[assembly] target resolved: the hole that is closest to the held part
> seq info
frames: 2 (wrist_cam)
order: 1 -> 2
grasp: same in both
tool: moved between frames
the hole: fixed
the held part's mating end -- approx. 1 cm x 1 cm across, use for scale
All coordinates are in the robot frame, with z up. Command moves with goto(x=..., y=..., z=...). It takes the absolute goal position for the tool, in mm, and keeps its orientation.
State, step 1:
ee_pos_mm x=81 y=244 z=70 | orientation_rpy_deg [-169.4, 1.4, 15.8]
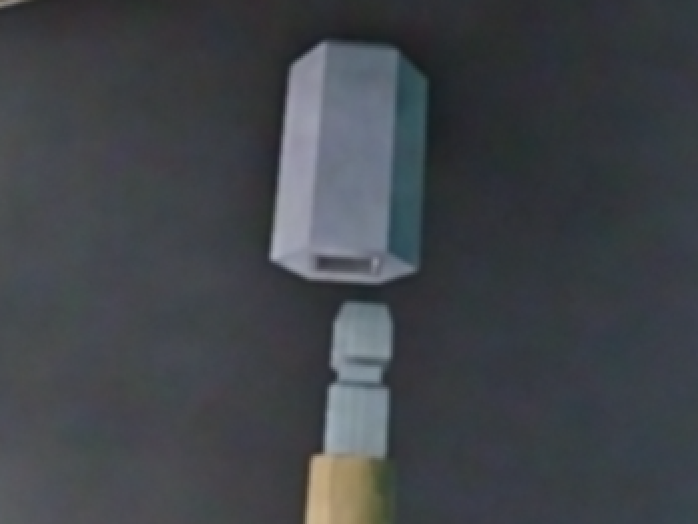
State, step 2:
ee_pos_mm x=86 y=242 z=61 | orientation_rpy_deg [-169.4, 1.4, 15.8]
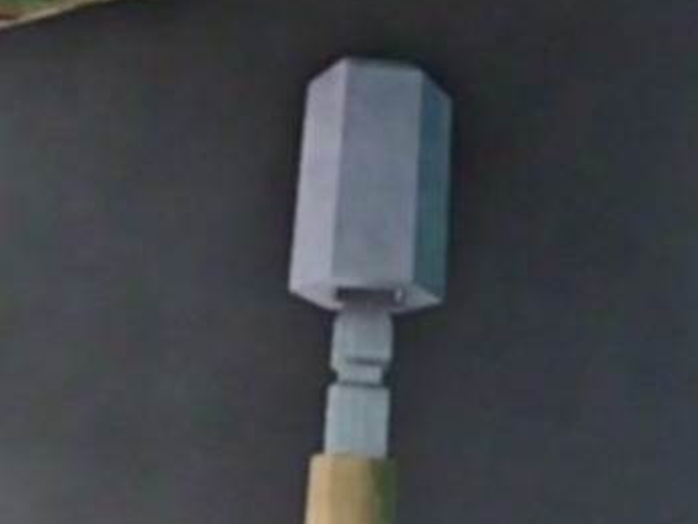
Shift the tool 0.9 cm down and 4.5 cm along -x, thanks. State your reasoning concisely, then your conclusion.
Now at x=86 y=242 z=61
Move by x=-45 y=0 z=-9
x: 86 - 45 = 41
y: 242 + 0 = 242
z: 61 - 9 = 52
So: goto(x=41, y=242, z=52)
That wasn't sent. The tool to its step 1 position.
goto(x=81, y=244, z=70)
